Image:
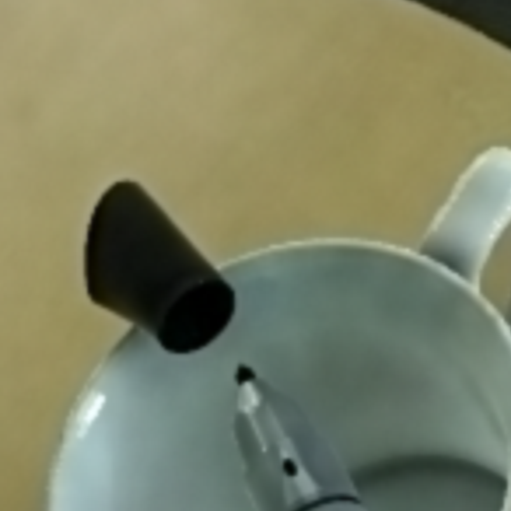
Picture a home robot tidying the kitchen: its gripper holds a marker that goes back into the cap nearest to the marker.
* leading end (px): (238, 362)
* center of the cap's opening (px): (197, 317)
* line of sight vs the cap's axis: 47.1°
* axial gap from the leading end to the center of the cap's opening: 16.3 mm
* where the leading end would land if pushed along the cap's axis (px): (192, 311)

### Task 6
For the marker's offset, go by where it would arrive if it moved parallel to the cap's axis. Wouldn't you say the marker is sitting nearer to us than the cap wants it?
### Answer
Yes

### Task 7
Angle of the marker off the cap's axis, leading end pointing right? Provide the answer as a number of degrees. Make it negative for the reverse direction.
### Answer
11.5
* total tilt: 11.7°
